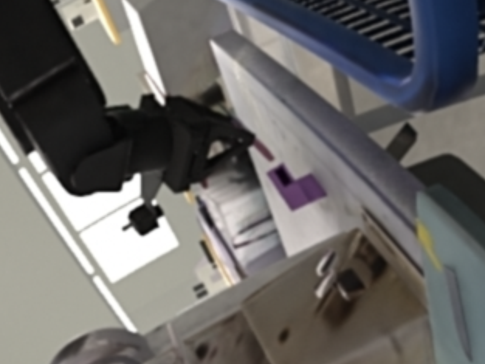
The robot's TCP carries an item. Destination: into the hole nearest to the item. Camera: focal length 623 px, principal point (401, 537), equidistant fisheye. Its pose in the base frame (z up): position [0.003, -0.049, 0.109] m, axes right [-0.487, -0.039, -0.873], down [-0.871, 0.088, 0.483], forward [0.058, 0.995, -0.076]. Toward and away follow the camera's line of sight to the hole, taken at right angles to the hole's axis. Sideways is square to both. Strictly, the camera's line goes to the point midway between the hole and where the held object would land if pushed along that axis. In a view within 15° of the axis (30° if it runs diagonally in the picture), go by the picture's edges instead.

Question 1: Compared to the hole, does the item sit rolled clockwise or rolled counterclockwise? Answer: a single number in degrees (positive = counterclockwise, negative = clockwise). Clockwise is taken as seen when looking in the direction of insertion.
2
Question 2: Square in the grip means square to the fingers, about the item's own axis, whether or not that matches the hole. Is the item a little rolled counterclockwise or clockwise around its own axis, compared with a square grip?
Clockwise
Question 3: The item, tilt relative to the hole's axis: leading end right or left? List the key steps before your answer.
Leading end at (270, 157)
50 mm back along its center line: (247, 133)
If it were straight, that would be at (252, 129)
The difference has a component of 6.3 px left
At about 0.99 px/mm, that's 6.3 / 0.99 = 6.4 mm
Its tail end leans asin(6.4 / 50) = 7° that way, so its leading end points right
Answer: Right
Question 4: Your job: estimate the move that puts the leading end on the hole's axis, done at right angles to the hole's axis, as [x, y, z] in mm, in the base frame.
[-2.2, -0.3, -0.1]
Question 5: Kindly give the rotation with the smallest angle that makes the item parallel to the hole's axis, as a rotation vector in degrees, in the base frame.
[7, 1, 2]
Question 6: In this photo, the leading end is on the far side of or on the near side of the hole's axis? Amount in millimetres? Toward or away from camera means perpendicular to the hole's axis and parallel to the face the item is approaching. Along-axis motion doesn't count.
Can't tell exactly from this view: somewhere between 3.0 mm to the near side and 8.0 mm to the far side. I'd look again from closer, or from another side.
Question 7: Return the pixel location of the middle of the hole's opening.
(283, 176)
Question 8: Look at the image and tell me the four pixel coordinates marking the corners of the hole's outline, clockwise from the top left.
(274, 171), (282, 167), (291, 181), (284, 185)
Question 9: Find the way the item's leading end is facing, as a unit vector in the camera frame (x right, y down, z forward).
[0.30, 0.00, 0.95]
